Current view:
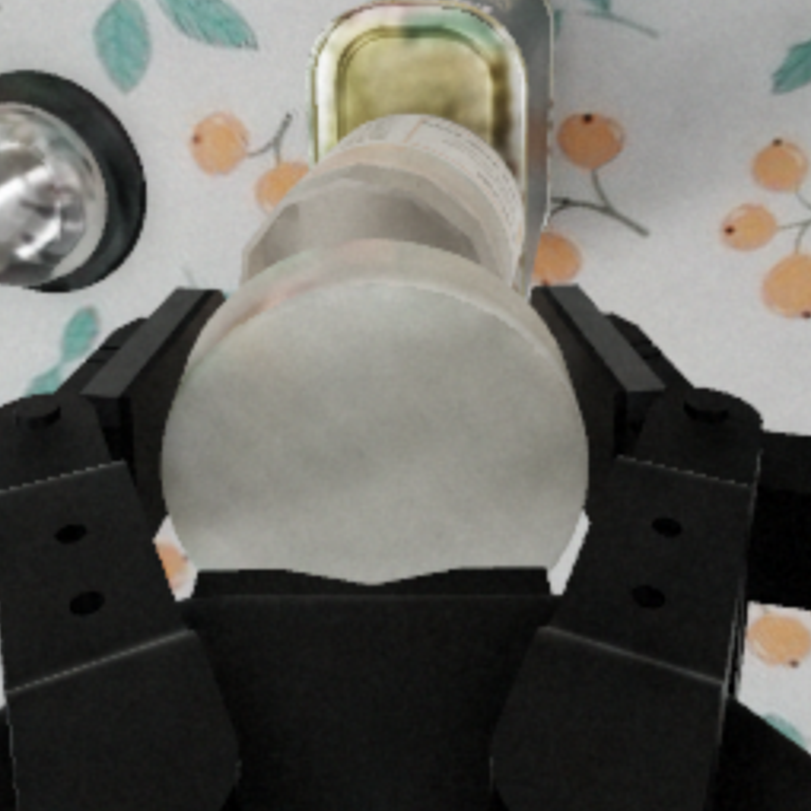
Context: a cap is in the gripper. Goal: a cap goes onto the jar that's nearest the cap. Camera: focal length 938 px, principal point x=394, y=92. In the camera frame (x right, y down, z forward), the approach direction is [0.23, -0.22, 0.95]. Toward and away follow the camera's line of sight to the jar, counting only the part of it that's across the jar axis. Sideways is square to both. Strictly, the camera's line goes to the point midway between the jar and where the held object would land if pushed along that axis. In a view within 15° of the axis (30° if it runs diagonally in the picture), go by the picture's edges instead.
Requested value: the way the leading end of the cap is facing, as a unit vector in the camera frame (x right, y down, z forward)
[-0.01, -0.25, 0.97]
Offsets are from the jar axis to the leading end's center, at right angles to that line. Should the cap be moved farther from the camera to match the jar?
Yes
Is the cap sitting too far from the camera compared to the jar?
No
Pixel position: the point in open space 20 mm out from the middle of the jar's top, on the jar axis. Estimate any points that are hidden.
x=330, y=363
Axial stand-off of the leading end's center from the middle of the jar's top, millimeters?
36.8 mm
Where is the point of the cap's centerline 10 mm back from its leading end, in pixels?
x=375, y=467
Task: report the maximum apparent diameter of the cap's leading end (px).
394
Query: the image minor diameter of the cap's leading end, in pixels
346
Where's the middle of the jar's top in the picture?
x=362, y=308
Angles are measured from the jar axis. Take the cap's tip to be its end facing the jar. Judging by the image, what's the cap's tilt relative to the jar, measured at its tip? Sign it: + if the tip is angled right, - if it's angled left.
-13°
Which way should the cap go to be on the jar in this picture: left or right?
left
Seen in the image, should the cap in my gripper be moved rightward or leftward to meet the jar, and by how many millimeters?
Leftward, 10.0 mm
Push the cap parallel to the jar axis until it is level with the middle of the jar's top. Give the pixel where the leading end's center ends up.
x=427, y=306
